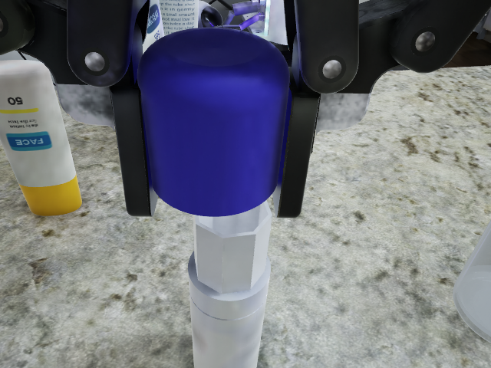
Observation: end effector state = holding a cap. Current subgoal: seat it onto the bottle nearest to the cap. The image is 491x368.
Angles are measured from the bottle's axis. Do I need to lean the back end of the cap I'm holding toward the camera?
No.

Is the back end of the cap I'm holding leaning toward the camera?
Yes.

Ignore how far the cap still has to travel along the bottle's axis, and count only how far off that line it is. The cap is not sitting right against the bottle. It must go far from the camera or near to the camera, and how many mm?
Far from the camera, by 19.5 mm.

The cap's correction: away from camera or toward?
Away from the camera.

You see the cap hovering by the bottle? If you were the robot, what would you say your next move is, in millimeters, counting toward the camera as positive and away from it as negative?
-19.5 mm

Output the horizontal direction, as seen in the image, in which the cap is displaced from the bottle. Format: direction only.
left
